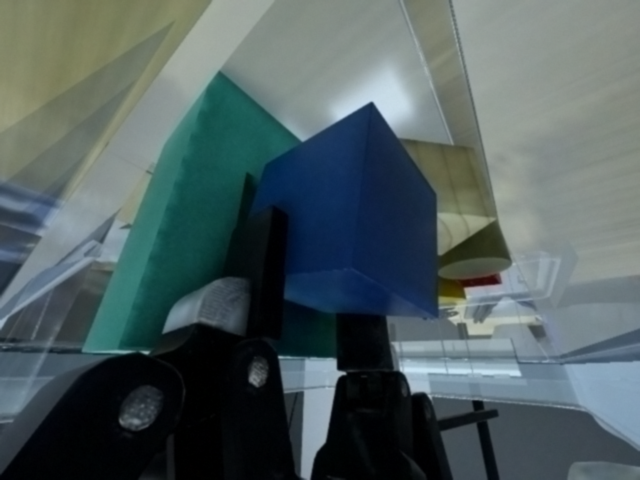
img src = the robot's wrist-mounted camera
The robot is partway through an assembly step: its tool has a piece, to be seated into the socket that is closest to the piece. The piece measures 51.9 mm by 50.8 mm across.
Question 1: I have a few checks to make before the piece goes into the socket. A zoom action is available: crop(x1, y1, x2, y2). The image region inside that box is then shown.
crop(140, 120, 480, 460)
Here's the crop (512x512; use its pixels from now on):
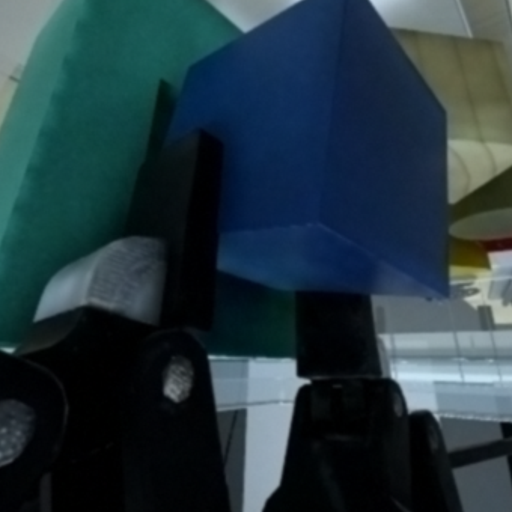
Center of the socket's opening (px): (221, 188)
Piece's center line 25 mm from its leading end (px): (301, 170)
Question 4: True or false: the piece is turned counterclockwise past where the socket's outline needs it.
False
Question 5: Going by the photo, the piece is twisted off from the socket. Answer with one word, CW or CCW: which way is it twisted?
CW
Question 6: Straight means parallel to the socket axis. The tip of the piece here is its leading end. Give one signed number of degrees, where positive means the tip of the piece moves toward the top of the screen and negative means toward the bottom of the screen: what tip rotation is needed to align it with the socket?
-6
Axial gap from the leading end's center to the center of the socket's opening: 6.3 mm
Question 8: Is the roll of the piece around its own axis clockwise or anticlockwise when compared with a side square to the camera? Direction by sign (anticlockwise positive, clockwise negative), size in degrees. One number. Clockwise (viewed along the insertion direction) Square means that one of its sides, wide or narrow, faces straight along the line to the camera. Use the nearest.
-32
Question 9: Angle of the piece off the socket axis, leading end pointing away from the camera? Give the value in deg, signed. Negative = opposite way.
5
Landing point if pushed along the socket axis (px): (221, 190)
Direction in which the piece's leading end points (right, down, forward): [-0.74, 0.15, 0.66]
